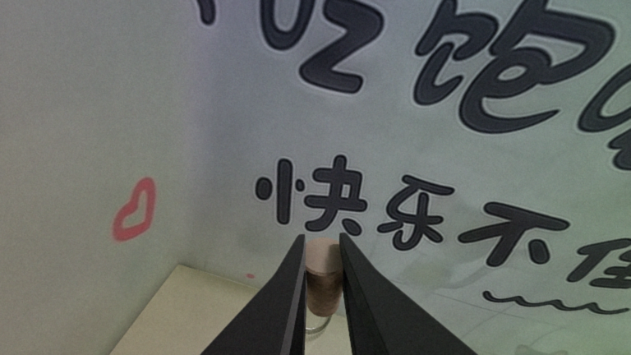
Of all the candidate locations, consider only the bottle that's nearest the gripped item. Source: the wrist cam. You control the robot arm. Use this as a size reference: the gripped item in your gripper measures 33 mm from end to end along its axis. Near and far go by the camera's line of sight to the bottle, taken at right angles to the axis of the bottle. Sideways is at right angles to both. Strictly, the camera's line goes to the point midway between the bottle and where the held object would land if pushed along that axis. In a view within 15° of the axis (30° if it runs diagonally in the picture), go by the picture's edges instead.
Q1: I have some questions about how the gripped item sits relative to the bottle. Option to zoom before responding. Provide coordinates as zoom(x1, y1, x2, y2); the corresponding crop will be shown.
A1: zoom(260, 225, 390, 355)
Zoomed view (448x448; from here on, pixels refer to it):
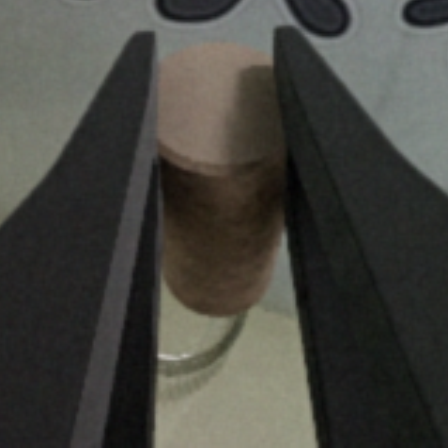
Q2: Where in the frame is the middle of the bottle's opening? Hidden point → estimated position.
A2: (165, 266)
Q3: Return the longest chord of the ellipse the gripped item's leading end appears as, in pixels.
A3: 114 px
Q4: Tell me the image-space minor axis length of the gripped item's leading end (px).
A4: 105 px
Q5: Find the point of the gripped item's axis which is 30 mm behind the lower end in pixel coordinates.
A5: (221, 117)
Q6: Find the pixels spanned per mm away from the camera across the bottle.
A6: 6.4
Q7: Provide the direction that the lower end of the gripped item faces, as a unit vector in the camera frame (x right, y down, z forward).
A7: [0.00, 0.89, 0.46]
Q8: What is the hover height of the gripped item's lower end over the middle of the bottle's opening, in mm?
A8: 2.5 mm
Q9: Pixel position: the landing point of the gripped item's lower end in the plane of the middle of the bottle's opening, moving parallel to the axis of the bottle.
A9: (212, 273)
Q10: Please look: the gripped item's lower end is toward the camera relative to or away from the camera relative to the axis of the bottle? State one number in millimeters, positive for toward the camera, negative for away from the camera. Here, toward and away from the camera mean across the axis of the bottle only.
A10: -3.7
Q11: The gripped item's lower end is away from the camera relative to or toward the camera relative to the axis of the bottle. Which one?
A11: away
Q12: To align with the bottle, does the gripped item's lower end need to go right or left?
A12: left
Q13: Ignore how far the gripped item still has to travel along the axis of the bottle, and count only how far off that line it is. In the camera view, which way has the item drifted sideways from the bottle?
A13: To the right
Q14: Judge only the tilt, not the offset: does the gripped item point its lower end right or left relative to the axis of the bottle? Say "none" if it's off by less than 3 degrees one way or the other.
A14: right
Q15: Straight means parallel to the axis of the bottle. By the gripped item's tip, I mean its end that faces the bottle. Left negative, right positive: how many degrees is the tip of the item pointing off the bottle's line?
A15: 18°
